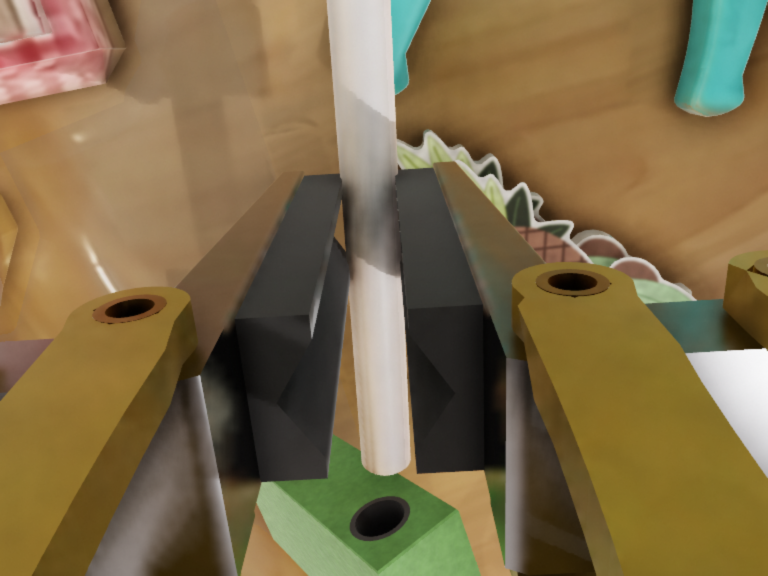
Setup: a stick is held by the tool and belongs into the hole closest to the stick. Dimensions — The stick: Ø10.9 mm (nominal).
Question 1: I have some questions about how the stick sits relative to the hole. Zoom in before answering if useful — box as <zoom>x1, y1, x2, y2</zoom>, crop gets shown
<zoom>280, 296, 560, 576</zoom>
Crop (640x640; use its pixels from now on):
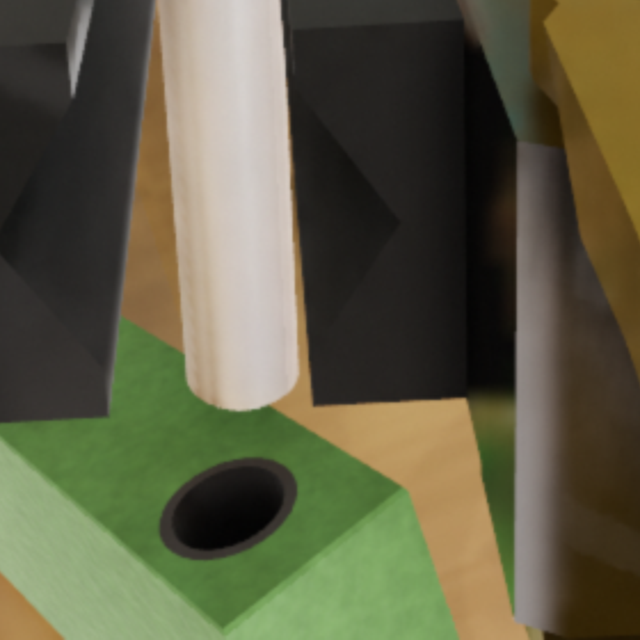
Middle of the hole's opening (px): (227, 506)
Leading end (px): (242, 379)
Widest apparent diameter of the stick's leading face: 111 px
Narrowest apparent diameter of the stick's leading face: 67 px
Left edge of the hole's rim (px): (172, 530)
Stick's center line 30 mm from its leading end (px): (226, 104)
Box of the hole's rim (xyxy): [171, 466, 284, 550]
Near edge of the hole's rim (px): (240, 542)
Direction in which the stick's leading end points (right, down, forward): [0.05, 0.93, 0.36]
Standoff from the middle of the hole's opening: 11.6 mm
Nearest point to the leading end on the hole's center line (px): (190, 412)
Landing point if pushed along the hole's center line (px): (278, 473)
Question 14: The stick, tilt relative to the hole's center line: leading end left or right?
Left
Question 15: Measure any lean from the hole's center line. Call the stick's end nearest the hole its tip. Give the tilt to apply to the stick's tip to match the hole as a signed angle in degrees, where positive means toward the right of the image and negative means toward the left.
+14°
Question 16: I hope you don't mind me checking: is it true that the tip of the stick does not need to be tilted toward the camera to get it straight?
No
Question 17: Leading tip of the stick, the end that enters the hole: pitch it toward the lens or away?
Toward the lens
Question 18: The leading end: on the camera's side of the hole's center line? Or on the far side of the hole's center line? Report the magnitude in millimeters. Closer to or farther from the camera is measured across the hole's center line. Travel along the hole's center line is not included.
Far side, 1.9 mm
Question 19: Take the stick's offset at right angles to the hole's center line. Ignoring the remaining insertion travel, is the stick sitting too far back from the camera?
Yes.
